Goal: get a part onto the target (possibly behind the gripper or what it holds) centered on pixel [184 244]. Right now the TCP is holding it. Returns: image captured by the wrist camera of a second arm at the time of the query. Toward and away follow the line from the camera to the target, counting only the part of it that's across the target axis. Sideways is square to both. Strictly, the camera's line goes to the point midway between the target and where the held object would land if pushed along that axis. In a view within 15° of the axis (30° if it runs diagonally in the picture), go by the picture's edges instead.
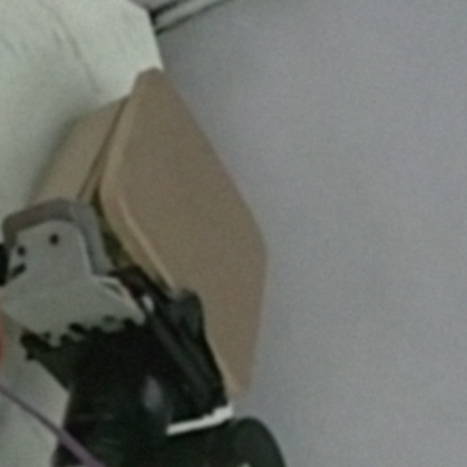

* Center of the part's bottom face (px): (189, 229)
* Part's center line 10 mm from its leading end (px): (201, 225)
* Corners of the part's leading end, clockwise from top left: (139, 60), (257, 250), (231, 416), (91, 202)
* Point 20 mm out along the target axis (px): (208, 236)
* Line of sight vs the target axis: 63°
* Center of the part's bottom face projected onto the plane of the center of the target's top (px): (174, 233)
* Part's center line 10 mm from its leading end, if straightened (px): (201, 225)

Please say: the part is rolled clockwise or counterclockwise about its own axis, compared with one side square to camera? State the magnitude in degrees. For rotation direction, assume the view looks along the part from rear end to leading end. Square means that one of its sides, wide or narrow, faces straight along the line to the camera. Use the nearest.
31° counterclockwise

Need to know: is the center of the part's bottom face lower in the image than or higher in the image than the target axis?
Higher

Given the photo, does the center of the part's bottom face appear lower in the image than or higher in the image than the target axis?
Higher

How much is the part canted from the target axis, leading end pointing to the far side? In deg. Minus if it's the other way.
-4

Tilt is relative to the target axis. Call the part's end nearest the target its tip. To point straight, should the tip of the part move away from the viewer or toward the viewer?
away

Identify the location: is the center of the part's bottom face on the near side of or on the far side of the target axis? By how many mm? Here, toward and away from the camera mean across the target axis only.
Unclear from this view: somewhere between 12 mm to the near side and 1 mm to the near side. A closer look or another angle would help.
